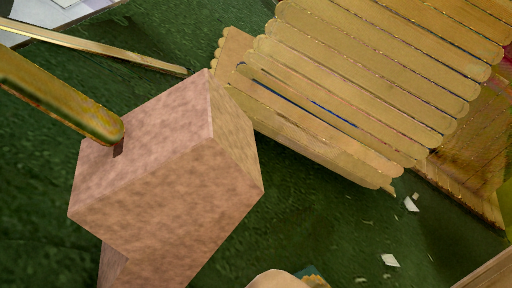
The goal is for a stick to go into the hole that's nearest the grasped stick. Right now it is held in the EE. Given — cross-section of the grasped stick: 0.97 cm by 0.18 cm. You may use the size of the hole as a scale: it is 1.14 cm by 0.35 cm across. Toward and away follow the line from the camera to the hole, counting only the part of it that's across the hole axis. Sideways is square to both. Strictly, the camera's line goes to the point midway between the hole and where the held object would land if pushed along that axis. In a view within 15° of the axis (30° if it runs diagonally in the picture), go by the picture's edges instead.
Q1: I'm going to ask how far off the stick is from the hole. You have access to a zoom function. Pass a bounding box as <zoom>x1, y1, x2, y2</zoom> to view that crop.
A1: <zoom>0, 0, 170, 170</zoom>
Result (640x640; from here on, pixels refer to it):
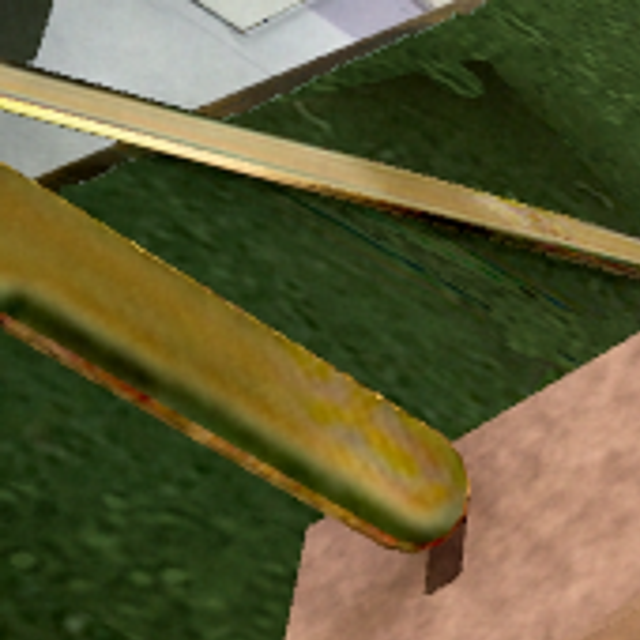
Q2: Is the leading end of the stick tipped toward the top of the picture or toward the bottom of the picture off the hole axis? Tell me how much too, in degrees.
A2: Up, 10 deg
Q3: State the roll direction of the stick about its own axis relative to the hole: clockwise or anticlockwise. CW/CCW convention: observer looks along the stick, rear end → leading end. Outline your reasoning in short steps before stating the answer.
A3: Across its leading end, its midline runs from (444, 559) to (478, 478)
Matched to the hole, that would run from (457, 550) to (465, 487)
So it's rolled about 27° clockwise
Answer: Clockwise
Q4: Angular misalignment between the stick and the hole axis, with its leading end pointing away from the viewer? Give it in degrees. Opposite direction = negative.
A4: -8
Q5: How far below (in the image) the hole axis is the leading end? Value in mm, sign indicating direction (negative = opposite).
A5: -1.6
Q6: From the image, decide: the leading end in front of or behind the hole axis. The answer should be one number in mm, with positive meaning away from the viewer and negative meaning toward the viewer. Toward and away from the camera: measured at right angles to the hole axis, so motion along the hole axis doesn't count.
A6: -0.4
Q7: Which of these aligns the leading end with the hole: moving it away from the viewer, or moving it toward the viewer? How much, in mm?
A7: Away, 0.4 mm
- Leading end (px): (461, 518)
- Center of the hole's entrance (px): (447, 535)
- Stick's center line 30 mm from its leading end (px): (80, 292)
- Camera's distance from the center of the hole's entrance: 14.6 cm
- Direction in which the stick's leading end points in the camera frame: [0.69, 0.49, 0.54]
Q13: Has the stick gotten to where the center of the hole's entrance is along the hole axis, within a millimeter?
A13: Yes
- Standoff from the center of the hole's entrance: 0.3 mm
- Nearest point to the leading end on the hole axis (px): (444, 532)
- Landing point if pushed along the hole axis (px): (464, 521)
